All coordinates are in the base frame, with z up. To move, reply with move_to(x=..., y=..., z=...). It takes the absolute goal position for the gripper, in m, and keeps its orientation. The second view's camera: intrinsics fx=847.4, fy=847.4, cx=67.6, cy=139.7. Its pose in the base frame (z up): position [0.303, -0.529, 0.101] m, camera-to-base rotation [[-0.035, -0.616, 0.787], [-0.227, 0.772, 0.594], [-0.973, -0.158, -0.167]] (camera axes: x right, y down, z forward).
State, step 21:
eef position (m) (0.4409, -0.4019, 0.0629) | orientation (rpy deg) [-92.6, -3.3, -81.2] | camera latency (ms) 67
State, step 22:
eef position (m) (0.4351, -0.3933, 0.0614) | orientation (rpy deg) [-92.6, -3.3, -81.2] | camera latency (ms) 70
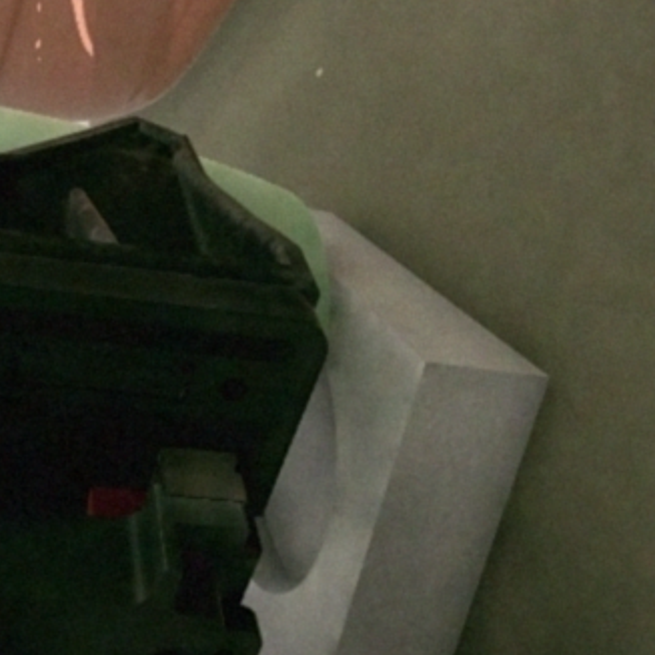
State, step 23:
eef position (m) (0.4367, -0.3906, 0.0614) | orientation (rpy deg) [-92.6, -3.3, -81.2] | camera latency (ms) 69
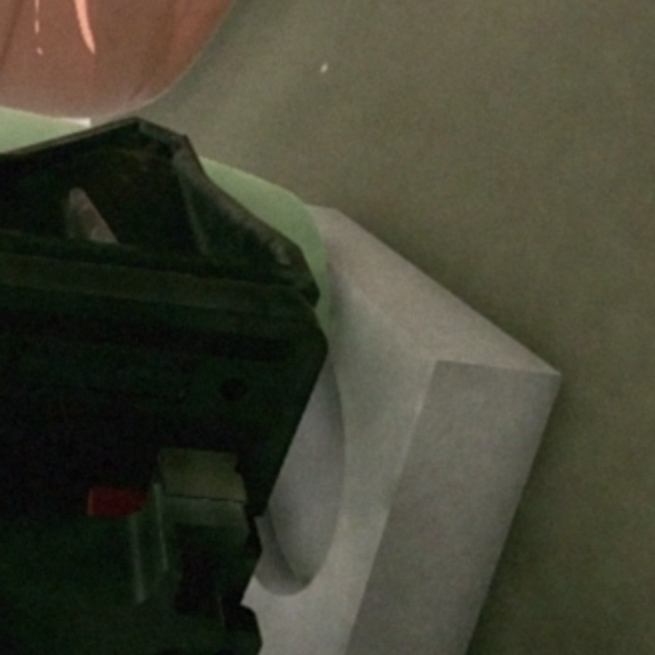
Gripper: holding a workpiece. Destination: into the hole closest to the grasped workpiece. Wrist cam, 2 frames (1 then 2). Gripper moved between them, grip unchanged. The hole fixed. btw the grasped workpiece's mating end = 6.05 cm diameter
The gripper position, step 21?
(0.4409, -0.4019, 0.0629)
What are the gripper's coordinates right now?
(0.4367, -0.3906, 0.0614)
